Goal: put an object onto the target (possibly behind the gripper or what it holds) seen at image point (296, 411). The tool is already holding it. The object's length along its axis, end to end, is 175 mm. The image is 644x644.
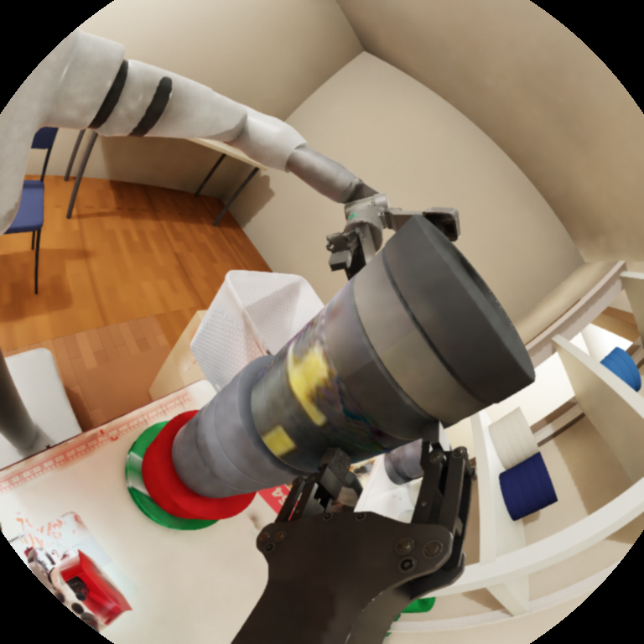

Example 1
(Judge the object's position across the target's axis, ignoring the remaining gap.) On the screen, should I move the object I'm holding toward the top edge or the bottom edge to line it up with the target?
top

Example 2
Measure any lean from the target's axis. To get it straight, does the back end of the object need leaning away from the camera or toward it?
Away from the camera

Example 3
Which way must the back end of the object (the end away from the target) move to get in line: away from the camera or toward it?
Away from the camera
